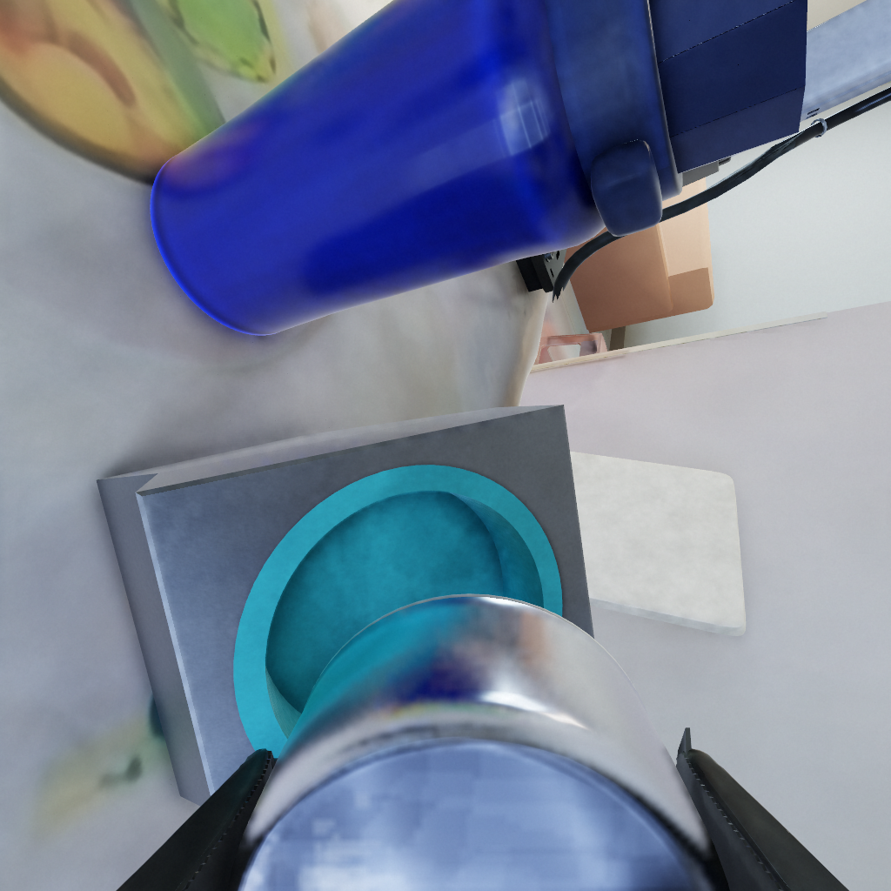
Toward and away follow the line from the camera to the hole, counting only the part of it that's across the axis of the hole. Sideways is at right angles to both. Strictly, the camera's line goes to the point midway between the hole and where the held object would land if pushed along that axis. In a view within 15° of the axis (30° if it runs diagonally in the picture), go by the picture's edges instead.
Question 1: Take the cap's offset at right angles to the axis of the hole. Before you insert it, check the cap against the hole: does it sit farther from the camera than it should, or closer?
Farther

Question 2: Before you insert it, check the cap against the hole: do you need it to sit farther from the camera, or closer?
Closer

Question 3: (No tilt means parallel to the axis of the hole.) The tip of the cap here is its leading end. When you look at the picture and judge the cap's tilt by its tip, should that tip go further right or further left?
The tip should go further left.
